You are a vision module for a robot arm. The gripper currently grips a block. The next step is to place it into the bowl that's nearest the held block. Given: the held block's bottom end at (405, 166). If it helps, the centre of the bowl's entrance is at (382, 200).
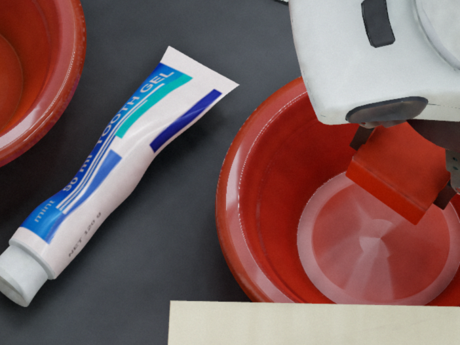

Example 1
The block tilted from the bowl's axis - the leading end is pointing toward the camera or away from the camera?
Away

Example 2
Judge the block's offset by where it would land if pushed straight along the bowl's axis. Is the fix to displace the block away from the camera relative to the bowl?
No

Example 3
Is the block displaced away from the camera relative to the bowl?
Yes

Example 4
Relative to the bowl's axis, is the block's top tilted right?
Yes

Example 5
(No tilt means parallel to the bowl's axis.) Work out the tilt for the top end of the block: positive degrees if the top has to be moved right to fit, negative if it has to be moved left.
-5°
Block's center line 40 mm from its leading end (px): (414, 150)
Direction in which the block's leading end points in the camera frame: [-0.01, 0.21, 0.98]
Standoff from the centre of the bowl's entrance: 8.8 mm
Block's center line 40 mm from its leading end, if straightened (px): (409, 130)
